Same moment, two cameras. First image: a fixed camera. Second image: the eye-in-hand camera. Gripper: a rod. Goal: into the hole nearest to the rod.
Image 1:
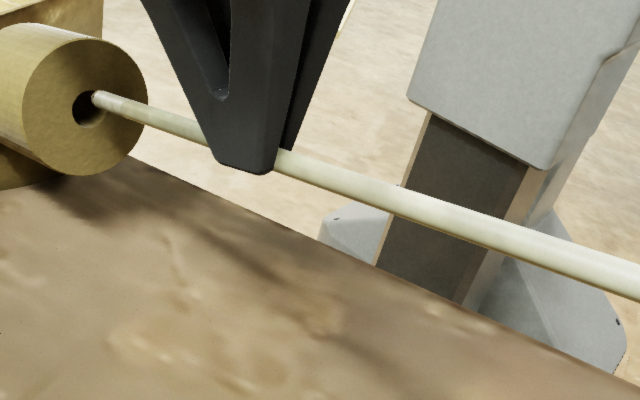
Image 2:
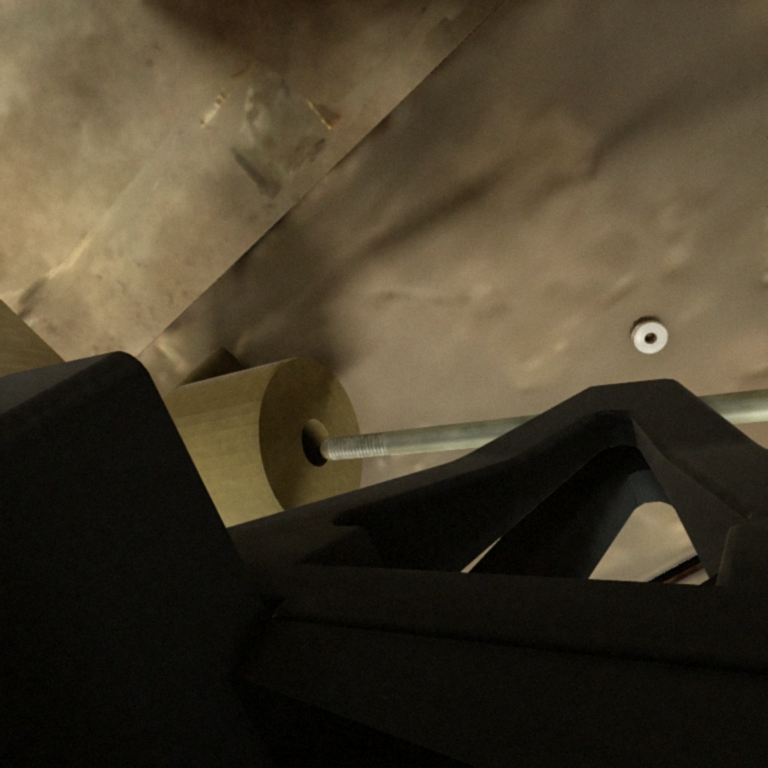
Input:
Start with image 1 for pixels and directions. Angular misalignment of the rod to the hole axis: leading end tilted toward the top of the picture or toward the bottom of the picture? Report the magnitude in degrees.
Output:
0°

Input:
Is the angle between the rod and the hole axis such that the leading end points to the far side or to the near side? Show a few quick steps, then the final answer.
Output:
If it were straight, the rod would be seen about 32° from end-on
It's seen about 30° from end-on
Its tail end leans 32 - 30 = 2° to the near side, so its leading end points to the far side
=> Far side

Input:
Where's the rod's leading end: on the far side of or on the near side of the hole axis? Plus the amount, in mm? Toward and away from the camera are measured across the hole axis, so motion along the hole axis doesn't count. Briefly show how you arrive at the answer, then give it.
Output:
Image 1: leading end at (96, 97), hole at (89, 109)
Image 2: leading end at (323, 449), hole at (316, 442)
Let g be the gap along the axis, d the offset away from image 1's camera, and s the offset downward in image 1
s ≈ -3.5 mm
In image 1 it looks 0.5 mm out along the axis: 0.53 g + 0.85 d + 0.01 s = 0.5
In image 2 it looks 1.1 mm out along the axis: 0.82 g + 0.03 d + 0.58 s = 1.1
Solving: g = 3.9 mm, d = -1.8 mm
=> 1.8 mm to the near side
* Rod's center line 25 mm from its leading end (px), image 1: (148, 115)
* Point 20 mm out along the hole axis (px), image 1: (132, 125)
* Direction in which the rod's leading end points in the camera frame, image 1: [-0.72, -0.27, 0.64]
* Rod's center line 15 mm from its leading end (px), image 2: (386, 443)
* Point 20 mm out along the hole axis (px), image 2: (397, 428)
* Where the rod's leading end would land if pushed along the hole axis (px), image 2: (307, 452)
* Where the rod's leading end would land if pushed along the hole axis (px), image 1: (88, 94)
